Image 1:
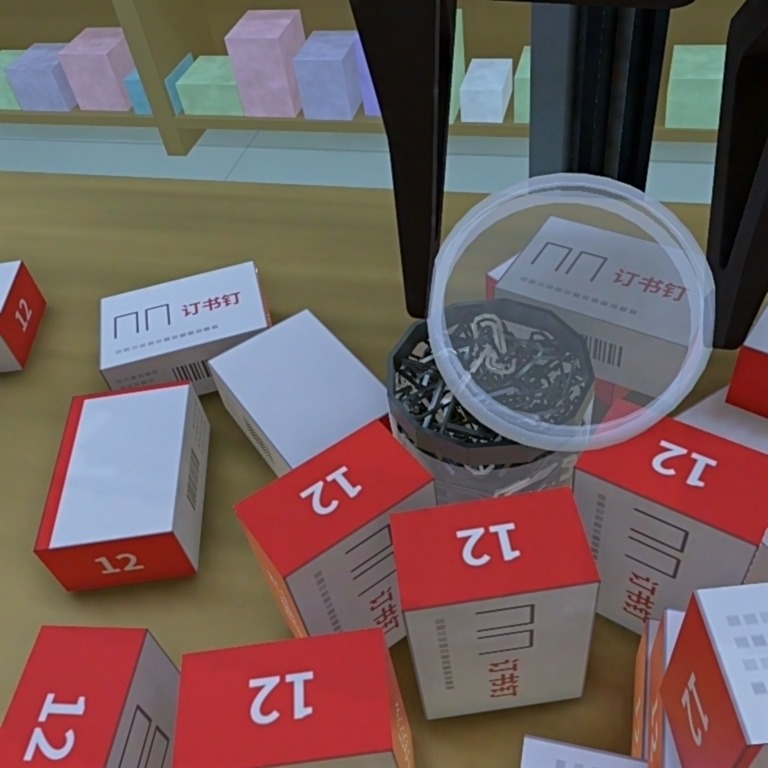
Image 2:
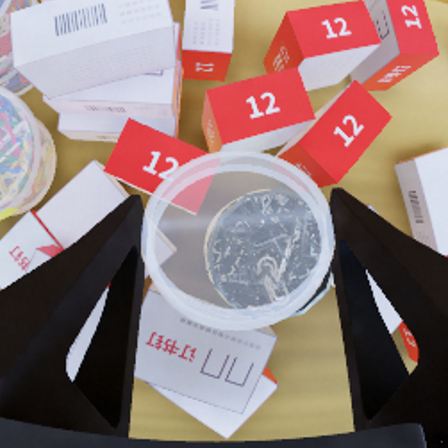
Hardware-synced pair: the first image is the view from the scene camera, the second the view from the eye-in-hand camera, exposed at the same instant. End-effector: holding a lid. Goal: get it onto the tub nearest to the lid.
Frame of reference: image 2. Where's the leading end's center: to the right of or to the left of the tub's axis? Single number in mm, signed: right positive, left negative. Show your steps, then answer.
Leading end at [237, 239], tub at [276, 255]
Gap along the axis ≈ 24.1 mm
Pushed straight on, it lands at [229, 235]
Its miss has a component of 46.7 px left
Scale that way ≈ 2.75 px/mm
Offset = 46.7 / 2.75 = 17.0 mm
Answer: -17.0
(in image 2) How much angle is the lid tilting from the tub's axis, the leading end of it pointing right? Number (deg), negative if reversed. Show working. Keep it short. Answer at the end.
Leading end at [237, 239]
10 mm back along its center line: [237, 223]
If it were straight, that would be at [241, 240]
The difference has a component of 3.9 px left
At about 3.63 px/mm, that's 3.9 / 3.63 = 1.1 mm
Its tail end leans asin(1.1 / 10) = 6° that way, so its leading end points right
Answer: 6
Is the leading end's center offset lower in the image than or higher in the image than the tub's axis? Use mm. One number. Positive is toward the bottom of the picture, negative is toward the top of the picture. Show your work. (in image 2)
Leading end at [237, 239], tub at [276, 255]
Gap along the axis ≈ 24.1 mm
Pushed straight on, it lands at [229, 235]
Its miss has a component of 21.2 px toward the top of the picture
Scale that way ≈ 2.77 px/mm
Offset = 21.2 / 2.77 = 7.7 mm
Answer: -7.7
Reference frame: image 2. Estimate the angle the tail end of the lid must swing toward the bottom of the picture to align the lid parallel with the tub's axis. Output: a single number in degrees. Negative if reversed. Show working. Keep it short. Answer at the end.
Leading end at [237, 239]
10 mm back along its center line: [237, 223]
If it were straight, that would be at [241, 240]
The difference has a component of 17.8 px toward the top of the picture
At about 3.64 px/mm, that's 17.8 / 3.64 = 4.9 mm
Its tail end leans asin(4.9 / 10) = 29° that way, so its leading end points toward the bottom of the picture
Answer: 29
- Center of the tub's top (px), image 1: [487, 366]
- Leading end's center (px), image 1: [564, 315]
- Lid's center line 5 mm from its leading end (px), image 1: [567, 308]
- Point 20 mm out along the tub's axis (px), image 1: [485, 303]
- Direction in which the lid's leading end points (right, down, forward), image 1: [0.09, 0.22, 0.97]
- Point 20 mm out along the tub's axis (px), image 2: [289, 261]
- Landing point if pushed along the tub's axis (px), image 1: [559, 395]
